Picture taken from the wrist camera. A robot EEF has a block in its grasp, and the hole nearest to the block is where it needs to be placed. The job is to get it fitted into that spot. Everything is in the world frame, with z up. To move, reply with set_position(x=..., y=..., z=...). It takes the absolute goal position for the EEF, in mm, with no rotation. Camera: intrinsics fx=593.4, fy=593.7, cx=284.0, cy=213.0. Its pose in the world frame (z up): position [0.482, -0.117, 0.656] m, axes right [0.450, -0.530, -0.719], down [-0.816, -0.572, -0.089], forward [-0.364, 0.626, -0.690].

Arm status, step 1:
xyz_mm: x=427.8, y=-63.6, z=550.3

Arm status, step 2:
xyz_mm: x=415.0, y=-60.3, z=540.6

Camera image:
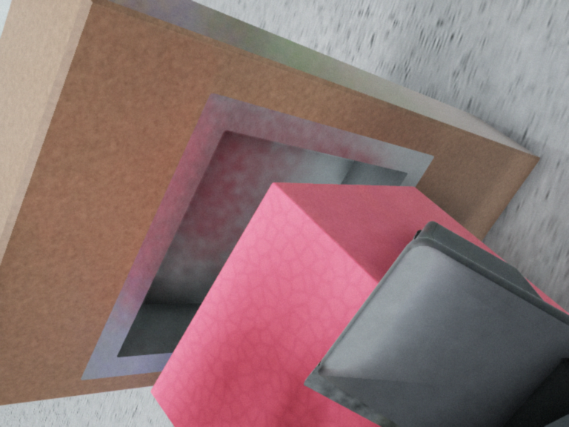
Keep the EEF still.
set_position(x=415.0, y=-60.3, z=540.6)
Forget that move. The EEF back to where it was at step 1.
set_position(x=427.8, y=-63.6, z=550.3)
